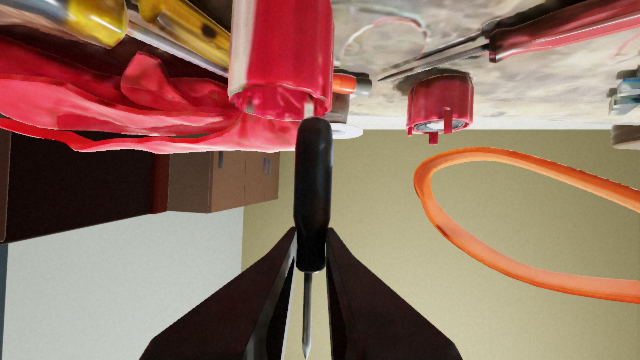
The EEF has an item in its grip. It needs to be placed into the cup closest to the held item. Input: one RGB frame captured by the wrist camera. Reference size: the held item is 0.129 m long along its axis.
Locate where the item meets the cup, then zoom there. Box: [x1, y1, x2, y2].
[190, 40, 420, 270]
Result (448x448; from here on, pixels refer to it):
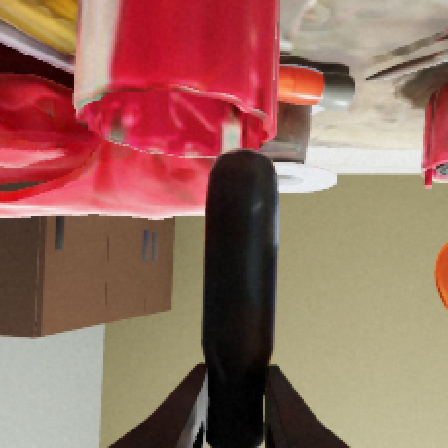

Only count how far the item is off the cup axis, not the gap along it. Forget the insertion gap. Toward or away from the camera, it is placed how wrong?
Too far away from the camera

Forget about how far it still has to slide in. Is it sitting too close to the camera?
No
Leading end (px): (244, 153)
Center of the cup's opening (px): (179, 129)
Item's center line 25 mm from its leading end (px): (241, 242)
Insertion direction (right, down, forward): [0.04, -1.00, 0.01]
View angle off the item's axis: 73°
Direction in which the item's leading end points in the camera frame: [0.03, -1.00, 0.02]

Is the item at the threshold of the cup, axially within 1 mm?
No
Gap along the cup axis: 2.8 mm
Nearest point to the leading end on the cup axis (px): (178, 140)
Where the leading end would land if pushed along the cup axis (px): (244, 143)
